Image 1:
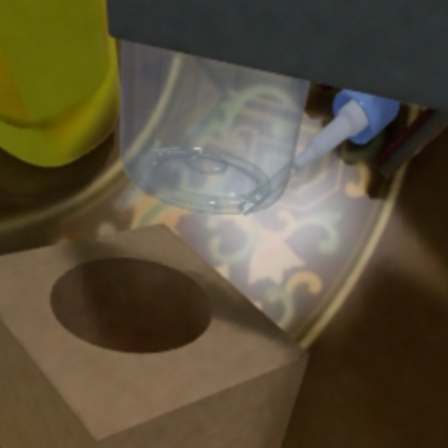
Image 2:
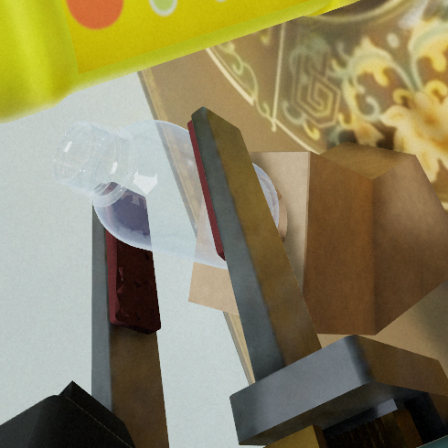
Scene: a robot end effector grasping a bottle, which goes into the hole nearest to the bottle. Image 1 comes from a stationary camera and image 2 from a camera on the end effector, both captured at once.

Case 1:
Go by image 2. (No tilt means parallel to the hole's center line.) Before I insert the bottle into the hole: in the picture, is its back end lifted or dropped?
Lifted
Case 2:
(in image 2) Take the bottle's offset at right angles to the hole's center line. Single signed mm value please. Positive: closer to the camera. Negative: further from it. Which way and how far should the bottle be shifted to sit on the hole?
-15.6
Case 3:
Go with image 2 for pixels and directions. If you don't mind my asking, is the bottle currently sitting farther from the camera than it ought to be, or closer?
closer
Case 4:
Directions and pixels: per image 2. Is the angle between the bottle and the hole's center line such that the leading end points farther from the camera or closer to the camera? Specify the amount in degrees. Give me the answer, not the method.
Farther, 1 degree
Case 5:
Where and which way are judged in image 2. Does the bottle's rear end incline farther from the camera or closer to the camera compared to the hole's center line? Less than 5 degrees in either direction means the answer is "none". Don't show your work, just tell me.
none
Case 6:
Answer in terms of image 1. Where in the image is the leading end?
(204, 181)
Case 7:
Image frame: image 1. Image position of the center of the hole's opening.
(133, 301)
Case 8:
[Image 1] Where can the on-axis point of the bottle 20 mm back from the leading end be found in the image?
(216, 74)
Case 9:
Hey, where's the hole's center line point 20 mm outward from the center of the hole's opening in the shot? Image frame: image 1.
(137, 220)
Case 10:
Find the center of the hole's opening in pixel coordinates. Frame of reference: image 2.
(248, 221)
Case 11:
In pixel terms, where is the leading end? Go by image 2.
(239, 214)
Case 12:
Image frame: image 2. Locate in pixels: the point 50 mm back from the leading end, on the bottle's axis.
(136, 175)
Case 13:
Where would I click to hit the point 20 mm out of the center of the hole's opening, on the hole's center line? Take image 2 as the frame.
(217, 212)
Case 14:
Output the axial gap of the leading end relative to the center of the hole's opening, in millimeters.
26.2 mm
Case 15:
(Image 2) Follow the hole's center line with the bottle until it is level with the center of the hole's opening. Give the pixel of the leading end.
(281, 225)
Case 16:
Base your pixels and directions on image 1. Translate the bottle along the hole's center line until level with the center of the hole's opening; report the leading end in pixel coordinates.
(191, 287)
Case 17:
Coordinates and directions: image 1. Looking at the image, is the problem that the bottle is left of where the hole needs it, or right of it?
It's right of it.
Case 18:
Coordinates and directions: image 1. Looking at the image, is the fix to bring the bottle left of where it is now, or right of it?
The fix is to bring it left.
